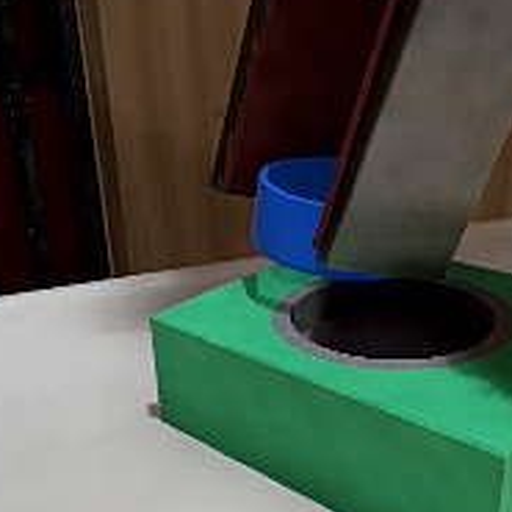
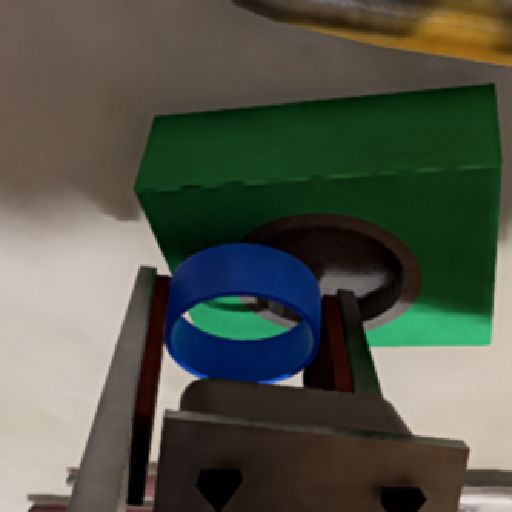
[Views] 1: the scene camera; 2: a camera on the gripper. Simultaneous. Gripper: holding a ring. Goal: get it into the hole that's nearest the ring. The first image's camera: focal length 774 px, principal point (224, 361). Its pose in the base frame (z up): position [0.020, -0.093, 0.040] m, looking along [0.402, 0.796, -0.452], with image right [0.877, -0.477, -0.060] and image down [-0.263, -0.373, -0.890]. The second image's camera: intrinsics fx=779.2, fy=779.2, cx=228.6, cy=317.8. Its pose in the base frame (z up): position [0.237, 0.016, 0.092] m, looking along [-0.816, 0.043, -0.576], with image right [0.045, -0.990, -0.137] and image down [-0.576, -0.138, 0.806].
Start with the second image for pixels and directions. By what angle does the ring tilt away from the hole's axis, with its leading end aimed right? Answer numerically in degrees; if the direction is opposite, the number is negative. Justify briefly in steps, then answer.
Leading end at (243, 297)
10 mm back along its center line: (242, 334)
If it were straight, that would be at (237, 335)
The difference has a component of 4.8 px right
At about 4.86 px/mm, that's 4.8 / 4.86 = 1.0 mm
Its rear end leans asin(1.0 / 10) = 6° that way, so its leading end points left
So: -6
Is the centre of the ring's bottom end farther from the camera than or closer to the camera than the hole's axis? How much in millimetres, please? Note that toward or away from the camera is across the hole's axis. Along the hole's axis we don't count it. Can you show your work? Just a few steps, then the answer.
The second image: leading end at (243, 297), hole at (322, 280)
The first image: leading end at (338, 244), hole at (390, 314)
Let g be the gap along the axis, d the offset away from the second image's camera, and s the offset to the right in the second image
s ≈ -16.6 mm
In the second image it looks 5.0 mm out along the axis: 0.78 g + 0.63 d + 0.04 s = 5.0
In the first image it looks 12.8 mm out along the axis: 0.92 g - 0.27 d - 0.3 s = 12.8
Solving: g = 8.2 mm, d = -1.1 mm
So: 1.1 mm closer
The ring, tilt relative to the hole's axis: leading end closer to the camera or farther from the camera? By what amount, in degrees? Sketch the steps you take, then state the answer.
If it were straight, the ring would be seen about 53° from end-on
It's seen about 49° from end-on
Its rear end leans 53 - 49 = 4° closer to the camera, so its leading end points farther from the camera
So: 4° farther
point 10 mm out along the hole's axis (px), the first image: (392, 259)
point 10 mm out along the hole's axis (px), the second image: (319, 316)
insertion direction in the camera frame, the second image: [0.14, -0.81, 0.58]
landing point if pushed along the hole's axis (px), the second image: (248, 267)
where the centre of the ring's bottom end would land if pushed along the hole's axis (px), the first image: (338, 285)
